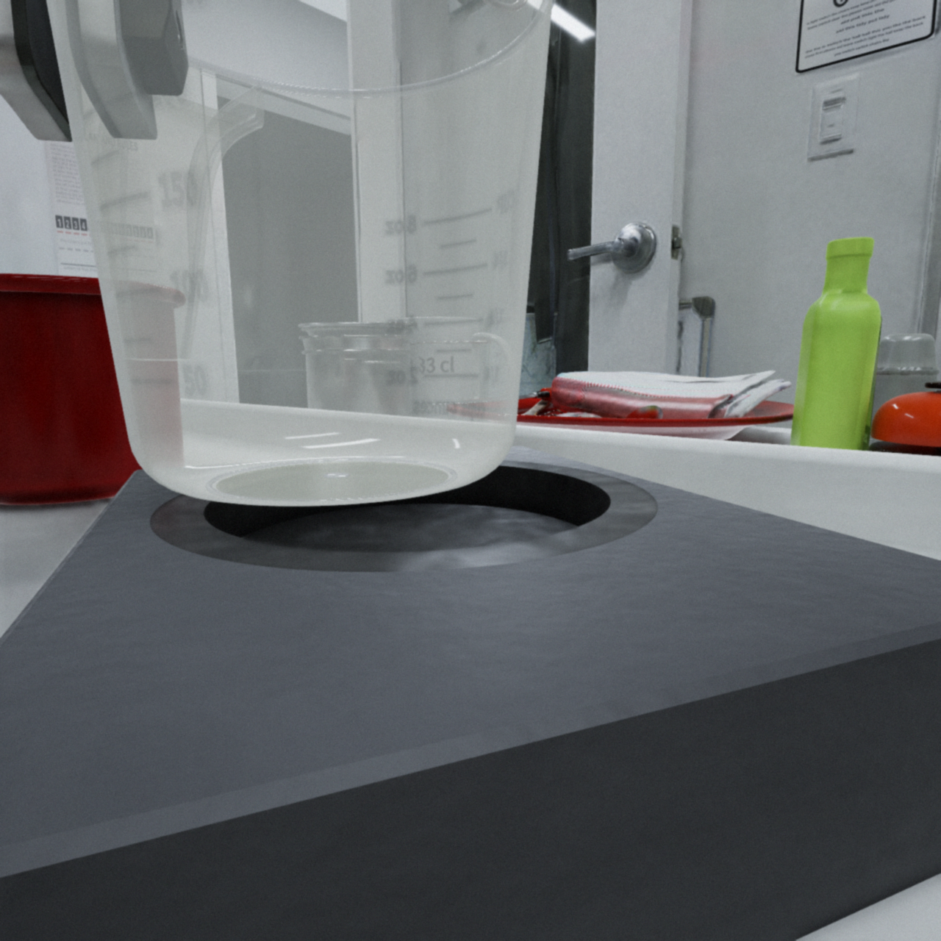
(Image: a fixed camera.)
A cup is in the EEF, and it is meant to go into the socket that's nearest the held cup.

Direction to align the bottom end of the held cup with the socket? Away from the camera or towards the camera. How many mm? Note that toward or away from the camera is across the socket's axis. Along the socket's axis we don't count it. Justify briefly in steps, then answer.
Bottom at (336, 480), socket at (413, 493)
Gap along the axis ≈ 2.3 mm
Pushed straight in, it lands at (337, 492)
Its miss has a component of 4.4 px away from the camera
Scale that way ≈ 1.07 px/mm
Offset = 4.4 / 1.07 = 4.1 mm
Answer: Towards, 4.1 mm
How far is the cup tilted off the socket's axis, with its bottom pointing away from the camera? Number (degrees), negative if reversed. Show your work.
Bottom at (336, 480)
50 mm back along its center line: (325, 205)
If it were straight, that would be at (324, 204)
The difference has a component of 1.0 px away from the camera
At about 1.44 px/mm, that's 1.0 / 1.44 = 0.7 mm
Its back end leans asin(0.7 / 50) = 1° that way, so its bottom points towards the camera
Answer: -1
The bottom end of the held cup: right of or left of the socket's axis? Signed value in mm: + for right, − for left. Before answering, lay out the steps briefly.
Bottom at (336, 480), socket at (413, 493)
Gap along the axis ≈ 2.3 mm
Pushed straight in, it lands at (337, 492)
Its miss has a component of 75.7 px left
Scale that way ≈ 5.31 px/mm
Offset = 75.7 / 5.31 = 14.3 mm
Answer: -14.3
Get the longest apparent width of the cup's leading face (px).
310 px
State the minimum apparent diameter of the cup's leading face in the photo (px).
53 px
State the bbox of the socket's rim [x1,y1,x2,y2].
[203, 463, 610, 551]
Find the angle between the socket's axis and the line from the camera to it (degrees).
78°
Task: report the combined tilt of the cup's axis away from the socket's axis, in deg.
1°
